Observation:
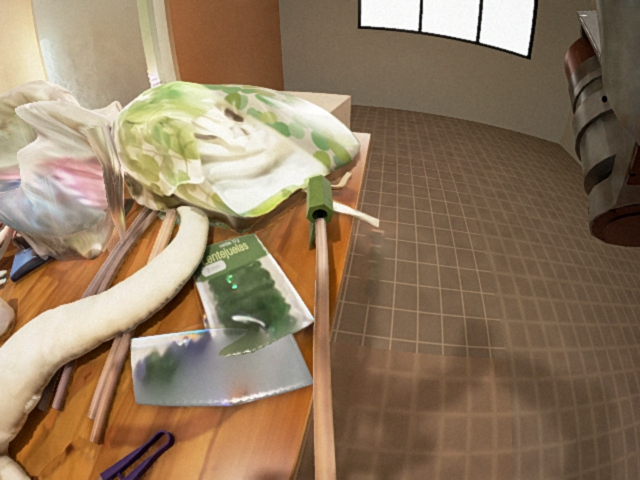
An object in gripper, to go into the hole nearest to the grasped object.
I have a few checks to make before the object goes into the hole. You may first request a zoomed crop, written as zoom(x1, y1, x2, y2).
zoom(270, 160, 370, 260)
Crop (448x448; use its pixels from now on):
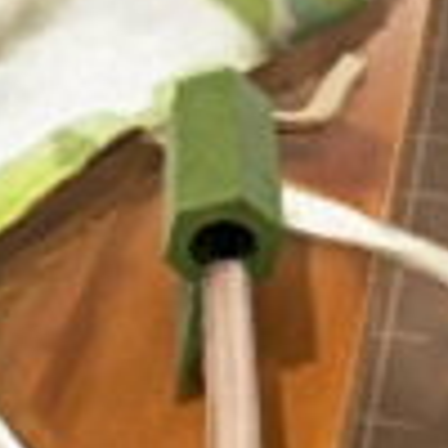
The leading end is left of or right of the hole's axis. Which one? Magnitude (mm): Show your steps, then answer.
Leading end at [225, 277], hole at [223, 247]
Gap along the axis ≈ 6.1 mm
Pushed straight in, it lands at [225, 258]
Its miss has a component of 0.6 px right
Scale that way ≈ 4.92 px/mm
Offset = 0.6 / 4.92 = 0.1 mm
So: right, 0.1 mm
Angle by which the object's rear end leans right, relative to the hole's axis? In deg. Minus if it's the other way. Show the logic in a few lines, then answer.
Leading end at [225, 277]
30 mm back along its center line: [228, 366]
If it were straight, that would be at [230, 380]
The difference has a component of 1.2 px left
At about 5.5 px/mm, that's 1.2 / 5.5 = 0.2 mm
Its rear end leans asin(0.2 / 30) = 0° that way
So: 0
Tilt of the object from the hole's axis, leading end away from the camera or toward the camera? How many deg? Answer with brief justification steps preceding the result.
If it were straight, the object would be seen about 39° from end-on
It's seen about 33° from end-on
Its rear end leans 39 - 33 = 6° toward the camera, so its leading end points away from the camera
So: away, 6°
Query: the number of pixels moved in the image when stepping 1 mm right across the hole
4.9
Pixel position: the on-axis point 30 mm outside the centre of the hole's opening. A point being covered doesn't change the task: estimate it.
[228, 346]
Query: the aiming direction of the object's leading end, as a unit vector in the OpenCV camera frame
[-0.02, -0.59, 0.81]
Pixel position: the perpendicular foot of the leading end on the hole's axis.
[224, 266]
